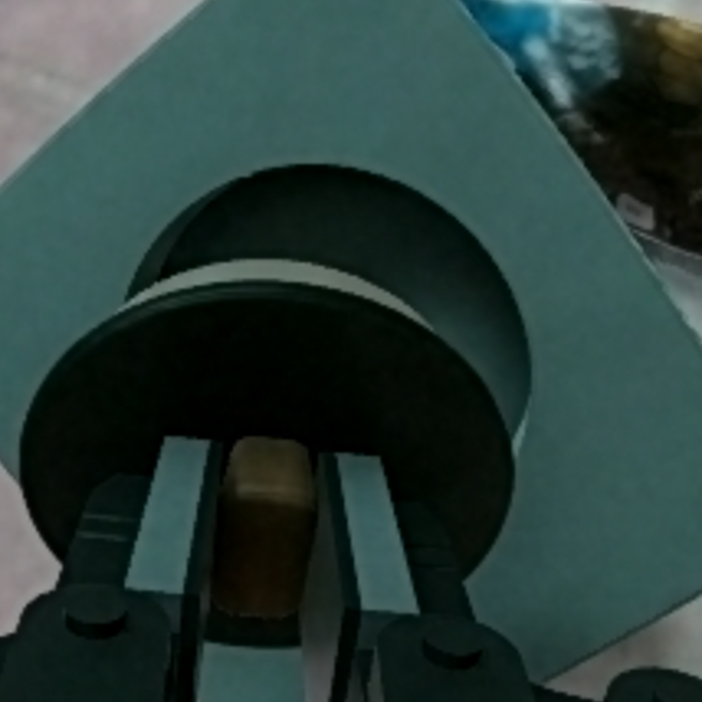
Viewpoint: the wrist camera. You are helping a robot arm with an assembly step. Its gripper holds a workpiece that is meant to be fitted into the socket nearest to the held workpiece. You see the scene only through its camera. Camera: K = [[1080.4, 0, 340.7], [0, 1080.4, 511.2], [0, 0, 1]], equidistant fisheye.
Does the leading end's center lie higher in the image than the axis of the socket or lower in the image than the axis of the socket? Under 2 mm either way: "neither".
neither

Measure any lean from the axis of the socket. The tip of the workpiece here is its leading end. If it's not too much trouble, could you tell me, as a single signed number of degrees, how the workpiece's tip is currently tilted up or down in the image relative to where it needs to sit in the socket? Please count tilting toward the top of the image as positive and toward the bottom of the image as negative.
+23.0°

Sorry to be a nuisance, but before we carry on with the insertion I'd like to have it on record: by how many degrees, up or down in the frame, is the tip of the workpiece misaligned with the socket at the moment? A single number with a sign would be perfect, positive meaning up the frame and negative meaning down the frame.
+23.0°

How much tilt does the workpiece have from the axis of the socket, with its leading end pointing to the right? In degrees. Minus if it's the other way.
-10.8

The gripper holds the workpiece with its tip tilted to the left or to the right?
The tip is tilted to the left.

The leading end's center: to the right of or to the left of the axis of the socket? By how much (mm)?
Left, 0.5 mm
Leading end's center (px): (268, 424)
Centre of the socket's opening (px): (315, 378)
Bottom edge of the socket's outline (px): (317, 572)
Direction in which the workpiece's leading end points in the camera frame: [-0.01, -0.72, 0.70]
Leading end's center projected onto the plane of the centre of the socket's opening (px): (312, 371)
